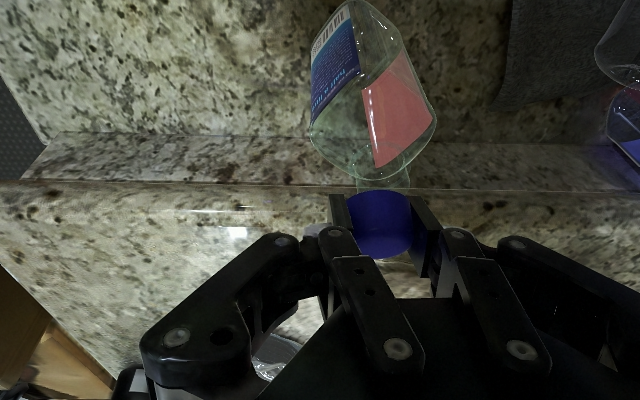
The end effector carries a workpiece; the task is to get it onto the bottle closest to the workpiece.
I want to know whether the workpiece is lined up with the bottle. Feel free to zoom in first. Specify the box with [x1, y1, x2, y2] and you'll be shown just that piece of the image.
[290, 140, 440, 290]
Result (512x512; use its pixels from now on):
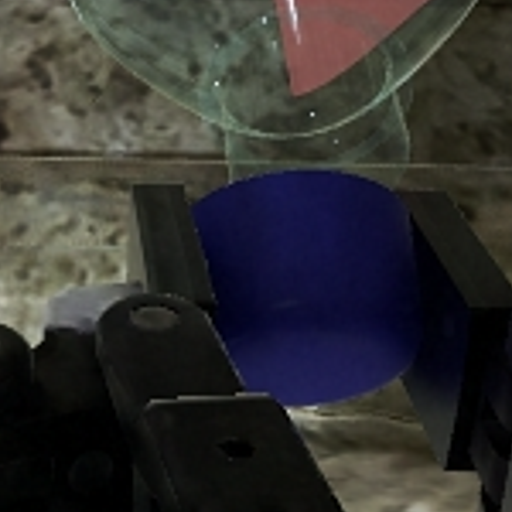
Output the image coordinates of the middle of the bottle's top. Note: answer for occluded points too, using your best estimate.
(318, 161)
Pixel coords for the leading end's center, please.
(290, 232)
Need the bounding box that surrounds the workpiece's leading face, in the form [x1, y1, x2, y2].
[174, 167, 409, 287]
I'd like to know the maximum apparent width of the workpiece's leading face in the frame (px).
236
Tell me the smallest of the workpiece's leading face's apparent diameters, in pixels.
118
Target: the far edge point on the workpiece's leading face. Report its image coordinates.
(303, 286)
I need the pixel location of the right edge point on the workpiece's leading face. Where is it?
(410, 217)
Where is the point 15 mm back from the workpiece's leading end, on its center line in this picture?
(301, 333)
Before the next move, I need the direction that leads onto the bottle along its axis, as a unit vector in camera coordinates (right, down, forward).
[-0.01, -0.71, 0.70]
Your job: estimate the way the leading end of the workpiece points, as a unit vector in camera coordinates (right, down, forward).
[-0.01, -0.85, 0.53]
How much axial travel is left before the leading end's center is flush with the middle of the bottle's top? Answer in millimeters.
12.9 mm
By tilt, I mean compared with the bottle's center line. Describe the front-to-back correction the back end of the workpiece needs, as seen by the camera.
Leaning toward the camera
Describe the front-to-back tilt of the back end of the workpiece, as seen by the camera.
Leaning away from the camera
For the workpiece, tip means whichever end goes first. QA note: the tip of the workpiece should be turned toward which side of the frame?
Left
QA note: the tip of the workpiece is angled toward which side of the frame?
Right
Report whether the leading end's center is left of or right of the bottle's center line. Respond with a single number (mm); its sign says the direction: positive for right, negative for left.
-5.5
